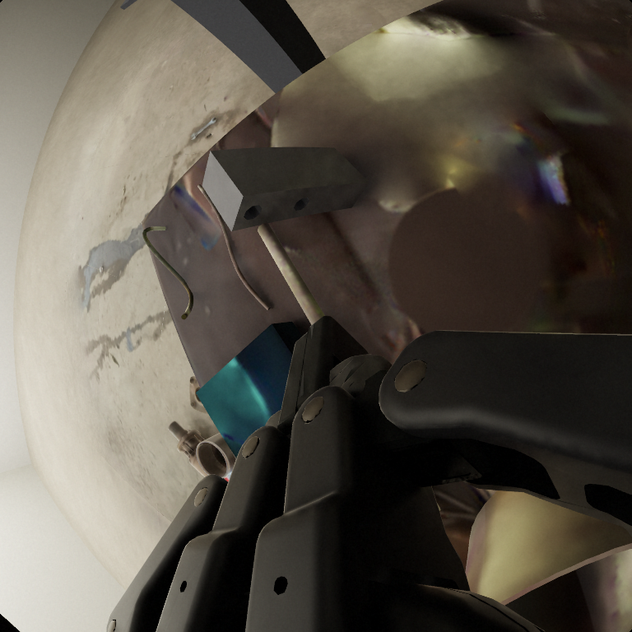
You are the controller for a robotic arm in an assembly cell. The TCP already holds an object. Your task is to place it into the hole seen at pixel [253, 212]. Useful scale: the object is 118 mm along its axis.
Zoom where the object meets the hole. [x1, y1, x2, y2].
[220, 180, 350, 310]
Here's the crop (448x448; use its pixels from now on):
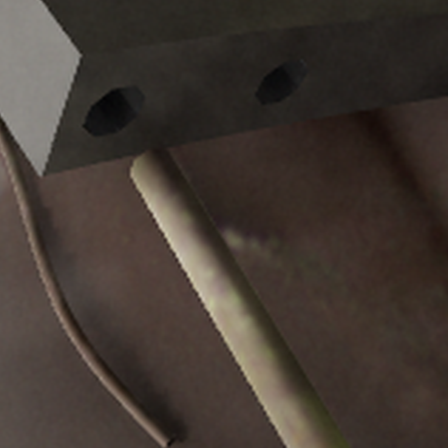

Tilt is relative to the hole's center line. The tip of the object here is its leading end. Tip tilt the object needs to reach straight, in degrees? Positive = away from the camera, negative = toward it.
-10°

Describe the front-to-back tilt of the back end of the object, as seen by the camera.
Leaning toward the camera

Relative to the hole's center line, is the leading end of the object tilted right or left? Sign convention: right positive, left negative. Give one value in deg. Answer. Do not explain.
4

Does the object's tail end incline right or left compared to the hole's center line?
Left

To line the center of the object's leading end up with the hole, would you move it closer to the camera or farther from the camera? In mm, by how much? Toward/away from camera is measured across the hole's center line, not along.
Closer, 9 mm

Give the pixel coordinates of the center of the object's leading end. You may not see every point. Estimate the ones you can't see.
(151,165)

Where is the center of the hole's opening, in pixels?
(114,111)

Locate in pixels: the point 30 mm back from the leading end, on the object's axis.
(265,357)

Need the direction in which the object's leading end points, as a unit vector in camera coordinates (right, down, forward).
[-0.47, -0.80, 0.38]

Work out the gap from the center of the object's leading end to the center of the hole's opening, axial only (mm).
3 mm

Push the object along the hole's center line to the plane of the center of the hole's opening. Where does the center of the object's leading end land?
(138,146)
